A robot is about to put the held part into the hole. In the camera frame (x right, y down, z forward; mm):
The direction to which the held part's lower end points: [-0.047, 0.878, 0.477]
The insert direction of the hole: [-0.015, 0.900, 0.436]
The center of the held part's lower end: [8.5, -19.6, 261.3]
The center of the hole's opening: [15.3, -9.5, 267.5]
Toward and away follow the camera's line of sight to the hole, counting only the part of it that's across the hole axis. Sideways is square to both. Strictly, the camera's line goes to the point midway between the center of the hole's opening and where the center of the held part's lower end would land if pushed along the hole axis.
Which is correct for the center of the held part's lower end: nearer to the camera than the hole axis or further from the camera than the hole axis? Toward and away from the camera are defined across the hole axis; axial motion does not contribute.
nearer

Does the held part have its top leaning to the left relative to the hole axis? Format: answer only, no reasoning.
no

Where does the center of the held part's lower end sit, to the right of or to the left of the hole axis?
left

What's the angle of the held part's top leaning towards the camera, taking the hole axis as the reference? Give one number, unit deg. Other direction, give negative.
2.5
